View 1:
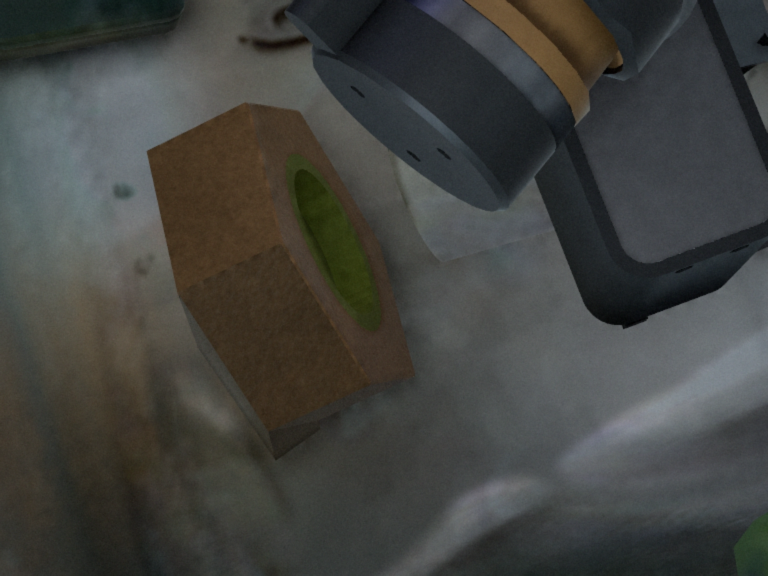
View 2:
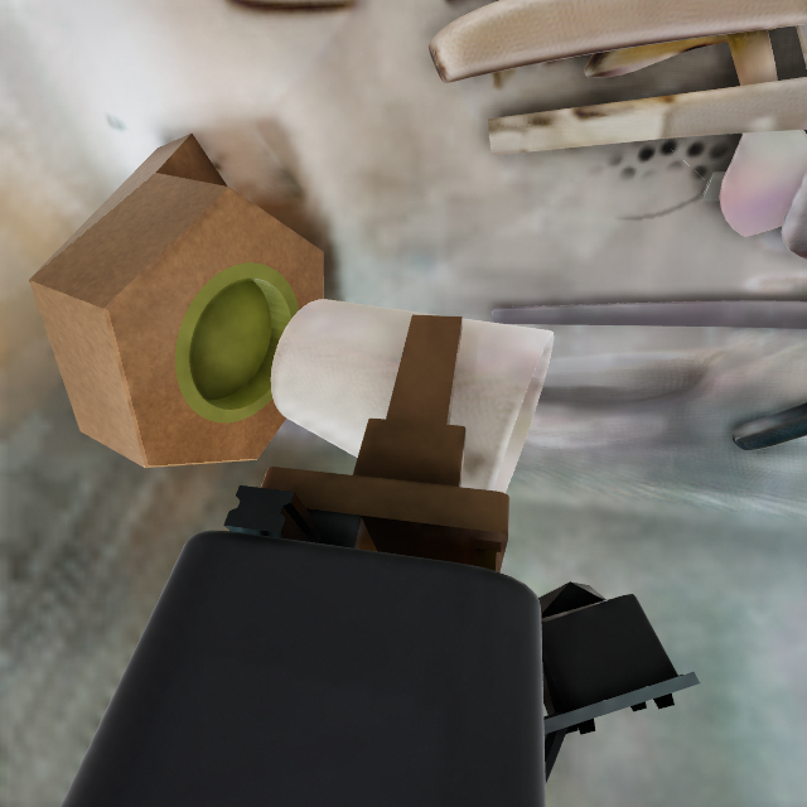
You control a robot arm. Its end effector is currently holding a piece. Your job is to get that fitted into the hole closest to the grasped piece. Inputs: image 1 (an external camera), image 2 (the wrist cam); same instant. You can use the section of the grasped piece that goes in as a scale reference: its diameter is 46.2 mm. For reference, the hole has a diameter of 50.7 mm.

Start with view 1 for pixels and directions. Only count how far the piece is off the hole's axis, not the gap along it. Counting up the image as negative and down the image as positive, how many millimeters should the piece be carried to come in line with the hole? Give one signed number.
+1.3 mm

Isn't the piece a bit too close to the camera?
No

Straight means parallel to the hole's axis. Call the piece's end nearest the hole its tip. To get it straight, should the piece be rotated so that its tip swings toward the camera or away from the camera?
Away from the camera

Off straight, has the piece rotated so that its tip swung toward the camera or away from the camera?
Toward the camera

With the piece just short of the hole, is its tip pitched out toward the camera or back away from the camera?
Out toward the camera

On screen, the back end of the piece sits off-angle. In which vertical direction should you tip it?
Up

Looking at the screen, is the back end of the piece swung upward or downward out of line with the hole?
downward

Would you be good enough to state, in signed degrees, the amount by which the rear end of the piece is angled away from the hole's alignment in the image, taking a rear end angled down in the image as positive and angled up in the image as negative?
+2°
